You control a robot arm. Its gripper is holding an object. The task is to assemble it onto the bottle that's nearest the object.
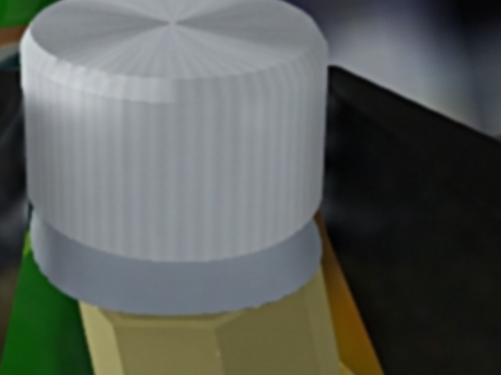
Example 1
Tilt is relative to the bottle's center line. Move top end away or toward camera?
away
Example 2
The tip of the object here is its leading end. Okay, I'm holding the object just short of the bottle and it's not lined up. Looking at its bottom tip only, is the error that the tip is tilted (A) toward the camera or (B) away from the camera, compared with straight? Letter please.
B
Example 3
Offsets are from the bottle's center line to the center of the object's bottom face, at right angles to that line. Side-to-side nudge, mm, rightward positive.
2.0 mm
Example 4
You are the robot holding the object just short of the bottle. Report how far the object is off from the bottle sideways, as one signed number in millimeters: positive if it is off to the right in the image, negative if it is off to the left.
-2.0 mm
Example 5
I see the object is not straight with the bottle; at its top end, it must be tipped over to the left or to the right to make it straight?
It must be tipped to the left.
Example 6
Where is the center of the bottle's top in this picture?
(195, 257)
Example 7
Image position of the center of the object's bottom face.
(172, 219)
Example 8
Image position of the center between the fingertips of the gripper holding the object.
(153, 106)
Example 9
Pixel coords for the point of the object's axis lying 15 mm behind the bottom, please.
(172, 110)
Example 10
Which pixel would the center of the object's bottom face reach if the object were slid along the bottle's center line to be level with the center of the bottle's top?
(180, 260)
